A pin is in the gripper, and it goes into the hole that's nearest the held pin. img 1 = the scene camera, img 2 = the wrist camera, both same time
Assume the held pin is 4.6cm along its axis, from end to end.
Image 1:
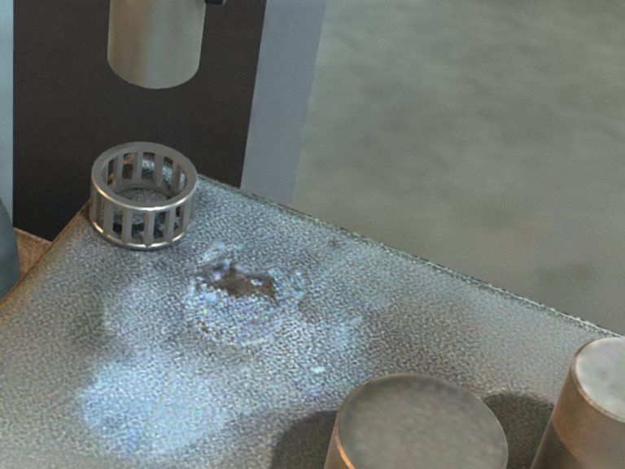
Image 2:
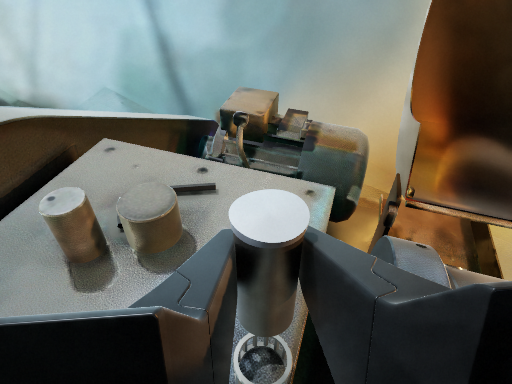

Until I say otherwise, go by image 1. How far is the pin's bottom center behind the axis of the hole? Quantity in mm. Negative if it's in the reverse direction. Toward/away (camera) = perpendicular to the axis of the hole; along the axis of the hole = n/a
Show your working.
Image 1: bottom at (153, 60), hole at (145, 174)
Image 2: bottom at (265, 311), hole at (262, 358)
Let g be the gap along the axis, d the offset away from image 1's camera, and s the offset to the right in image 1
s ≈ -0.3 mm
In image 1 it looks 24.6 mm out along the axis: 0.77 g + 0.64 d = 24.6
In image 2 it looks 14.8 mm out along the axis: 0.38 g - 0.91 d - 0.18 s = 14.8
Solving: g = 33.7 mm, d = -2.1 mm
Final answer: -2.1

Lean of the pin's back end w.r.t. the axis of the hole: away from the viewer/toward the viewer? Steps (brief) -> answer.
Bottom at (153, 60)
10 mm back along its center line: (156, 23)
If it were straight, that would be at (156, 21)
The difference has a component of 1.9 px toward the viewer
At about 2.64 px/mm, that's 1.9 / 2.64 = 0.7 mm
Its back end leans asin(0.7 / 10) = 4° that way, so its bottom points away from the viewer
Final answer: Toward
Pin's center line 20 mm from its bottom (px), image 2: (266, 274)
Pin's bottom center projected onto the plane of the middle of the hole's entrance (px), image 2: (262, 352)
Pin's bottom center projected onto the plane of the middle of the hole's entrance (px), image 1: (143, 179)
